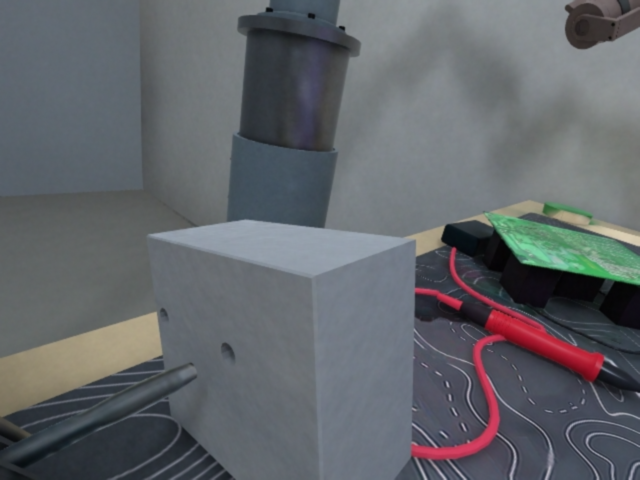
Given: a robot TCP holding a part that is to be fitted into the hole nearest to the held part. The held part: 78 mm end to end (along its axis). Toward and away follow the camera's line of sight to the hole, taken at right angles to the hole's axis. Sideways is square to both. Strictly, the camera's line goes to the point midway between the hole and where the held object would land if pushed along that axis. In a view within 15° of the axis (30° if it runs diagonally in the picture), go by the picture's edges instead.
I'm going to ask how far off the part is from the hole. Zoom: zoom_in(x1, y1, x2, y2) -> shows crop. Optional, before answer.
zoom_in(70, 290, 260, 480)
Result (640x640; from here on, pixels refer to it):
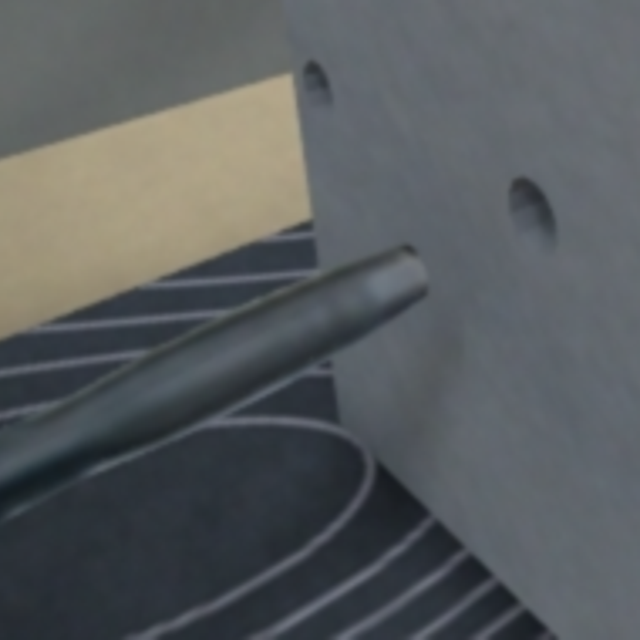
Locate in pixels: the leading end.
x=413, y=270
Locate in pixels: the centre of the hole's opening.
x=532, y=218
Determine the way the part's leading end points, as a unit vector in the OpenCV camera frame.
[0.68, -0.19, 0.71]
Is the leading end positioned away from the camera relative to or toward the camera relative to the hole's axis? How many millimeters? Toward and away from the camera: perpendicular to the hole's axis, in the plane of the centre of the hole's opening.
Away, 4.4 mm
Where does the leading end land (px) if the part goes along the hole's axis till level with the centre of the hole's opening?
x=510, y=224
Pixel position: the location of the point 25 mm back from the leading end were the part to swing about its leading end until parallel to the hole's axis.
x=87, y=425
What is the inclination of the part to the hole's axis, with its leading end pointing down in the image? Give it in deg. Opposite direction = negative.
-1
